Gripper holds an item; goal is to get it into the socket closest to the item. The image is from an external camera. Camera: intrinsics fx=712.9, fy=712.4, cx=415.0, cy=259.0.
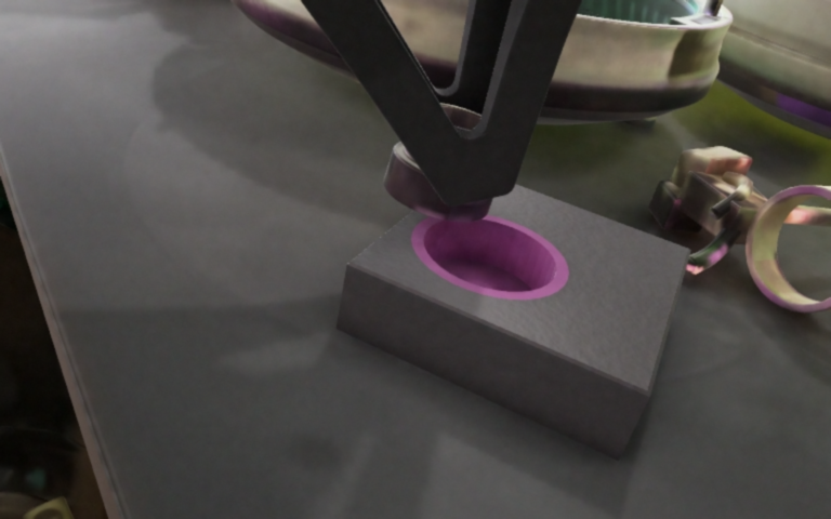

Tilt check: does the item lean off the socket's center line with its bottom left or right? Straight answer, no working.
Left
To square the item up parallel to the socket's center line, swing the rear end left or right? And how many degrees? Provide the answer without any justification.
Left, 4 degrees
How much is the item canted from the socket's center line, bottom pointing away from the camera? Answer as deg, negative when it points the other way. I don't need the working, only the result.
-5
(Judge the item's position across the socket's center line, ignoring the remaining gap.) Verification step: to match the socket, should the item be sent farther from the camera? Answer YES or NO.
NO
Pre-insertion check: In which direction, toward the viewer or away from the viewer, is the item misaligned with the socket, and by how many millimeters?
Away from the viewer, 8.4 mm
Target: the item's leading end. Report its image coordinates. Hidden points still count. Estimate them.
(435, 197)
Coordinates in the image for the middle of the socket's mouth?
(490, 252)
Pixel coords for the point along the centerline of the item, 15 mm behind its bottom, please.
(455, 135)
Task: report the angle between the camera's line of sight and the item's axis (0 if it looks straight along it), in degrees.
69 degrees
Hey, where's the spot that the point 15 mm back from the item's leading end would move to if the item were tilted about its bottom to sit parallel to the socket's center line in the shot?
(449, 136)
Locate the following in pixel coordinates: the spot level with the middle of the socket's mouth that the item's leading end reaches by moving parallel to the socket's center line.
(430, 218)
